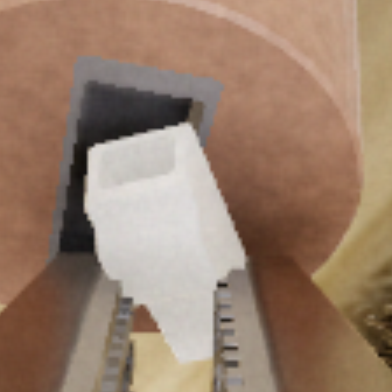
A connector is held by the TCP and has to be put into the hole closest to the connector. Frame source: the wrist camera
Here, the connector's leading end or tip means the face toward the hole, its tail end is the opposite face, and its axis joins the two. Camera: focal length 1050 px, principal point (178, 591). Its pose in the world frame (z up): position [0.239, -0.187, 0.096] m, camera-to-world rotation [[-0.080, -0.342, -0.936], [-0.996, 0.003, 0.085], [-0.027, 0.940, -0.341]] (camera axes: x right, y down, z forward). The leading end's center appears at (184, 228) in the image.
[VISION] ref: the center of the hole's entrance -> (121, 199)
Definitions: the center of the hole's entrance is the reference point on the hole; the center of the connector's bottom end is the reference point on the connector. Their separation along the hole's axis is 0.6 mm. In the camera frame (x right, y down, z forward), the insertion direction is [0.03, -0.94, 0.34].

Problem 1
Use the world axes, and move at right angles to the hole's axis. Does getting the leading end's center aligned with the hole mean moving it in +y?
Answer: Yes

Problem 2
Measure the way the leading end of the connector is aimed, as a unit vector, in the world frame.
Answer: [-0.01, 0.01, -1.00]

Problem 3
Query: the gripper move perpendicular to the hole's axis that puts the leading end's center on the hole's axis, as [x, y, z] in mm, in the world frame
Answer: [3.8, 5.9, 0.0]

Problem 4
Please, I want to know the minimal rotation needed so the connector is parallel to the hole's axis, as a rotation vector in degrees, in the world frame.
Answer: [-1, -1, 0]

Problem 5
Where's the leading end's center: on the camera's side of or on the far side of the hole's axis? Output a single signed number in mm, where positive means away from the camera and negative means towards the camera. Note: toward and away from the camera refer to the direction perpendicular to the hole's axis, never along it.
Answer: +3.0

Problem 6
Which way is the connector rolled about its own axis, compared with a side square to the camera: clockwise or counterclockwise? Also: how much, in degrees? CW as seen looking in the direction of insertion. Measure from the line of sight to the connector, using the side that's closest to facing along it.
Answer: Counterclockwise, 19°

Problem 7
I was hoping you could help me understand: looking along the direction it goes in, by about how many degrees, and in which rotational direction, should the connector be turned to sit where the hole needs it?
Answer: 30° clockwise

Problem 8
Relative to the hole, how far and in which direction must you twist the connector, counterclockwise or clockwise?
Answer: Twist it 30° clockwise.

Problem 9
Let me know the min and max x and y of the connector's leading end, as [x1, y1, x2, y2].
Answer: [86, 118, 264, 314]

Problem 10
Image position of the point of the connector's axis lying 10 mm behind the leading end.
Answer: (183, 312)

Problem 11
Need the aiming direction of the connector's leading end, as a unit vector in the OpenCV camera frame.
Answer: [0.02, -0.93, 0.35]

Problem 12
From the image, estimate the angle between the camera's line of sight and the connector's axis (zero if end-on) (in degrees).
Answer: 50°

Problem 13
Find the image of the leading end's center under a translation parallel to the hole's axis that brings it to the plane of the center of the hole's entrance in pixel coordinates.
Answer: (184, 224)
